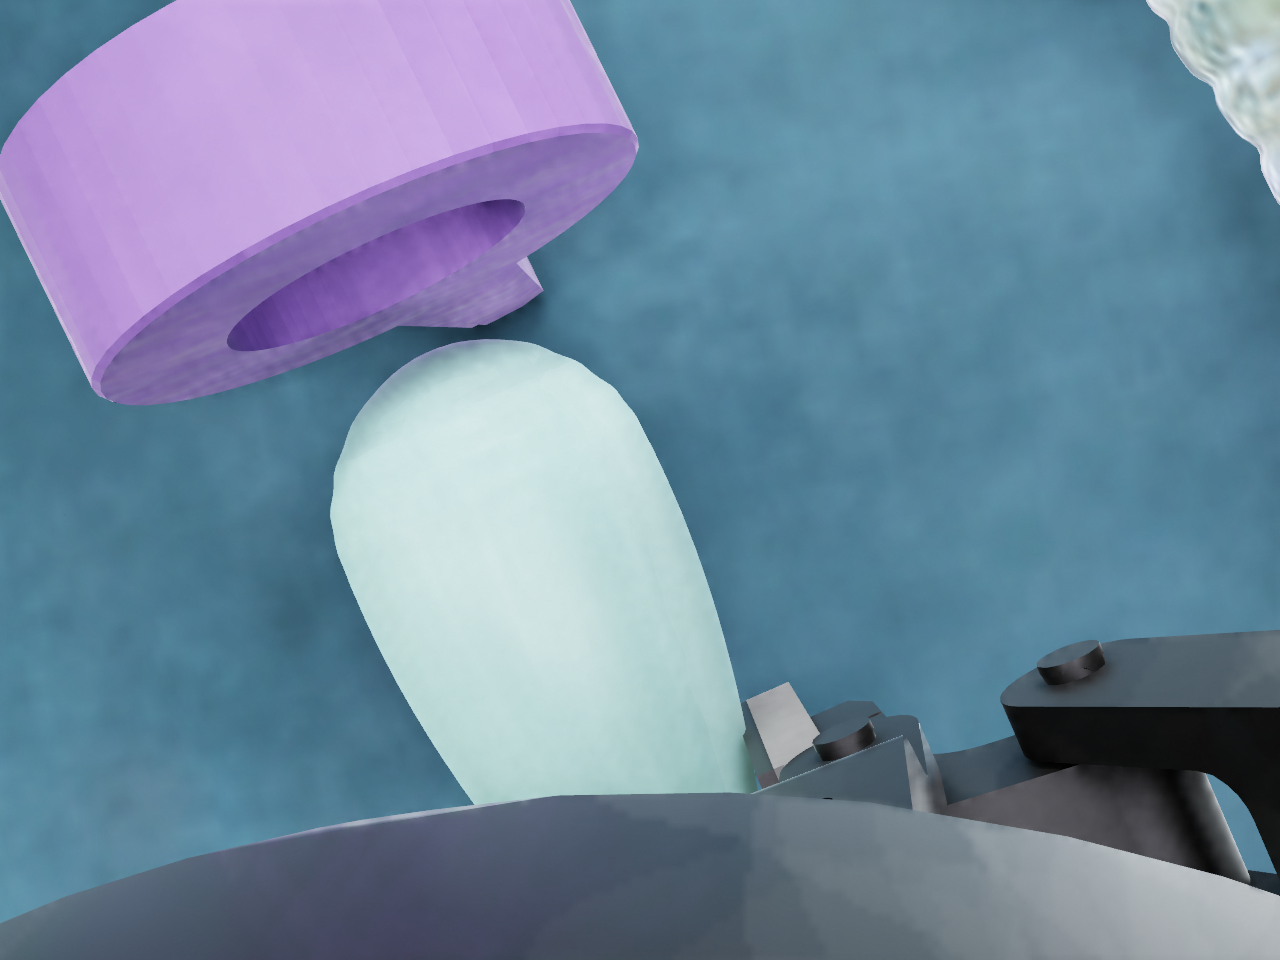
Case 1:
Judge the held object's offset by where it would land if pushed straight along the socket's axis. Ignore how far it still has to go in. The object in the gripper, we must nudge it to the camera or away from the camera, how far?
Away from the camera, 4.3 mm.
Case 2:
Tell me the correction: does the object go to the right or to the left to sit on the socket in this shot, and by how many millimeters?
To the left, 1.0 millimeters
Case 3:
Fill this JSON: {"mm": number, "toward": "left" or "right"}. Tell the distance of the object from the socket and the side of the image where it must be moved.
{"mm": 1.0, "toward": "left"}
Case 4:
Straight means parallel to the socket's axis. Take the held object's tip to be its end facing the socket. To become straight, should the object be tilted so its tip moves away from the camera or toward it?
It should be tilted so its tip moves away from the camera.
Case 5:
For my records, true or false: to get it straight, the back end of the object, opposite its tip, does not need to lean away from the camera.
True
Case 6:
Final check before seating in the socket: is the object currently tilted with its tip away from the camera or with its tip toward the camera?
It is tilted with its tip 6° toward the camera.
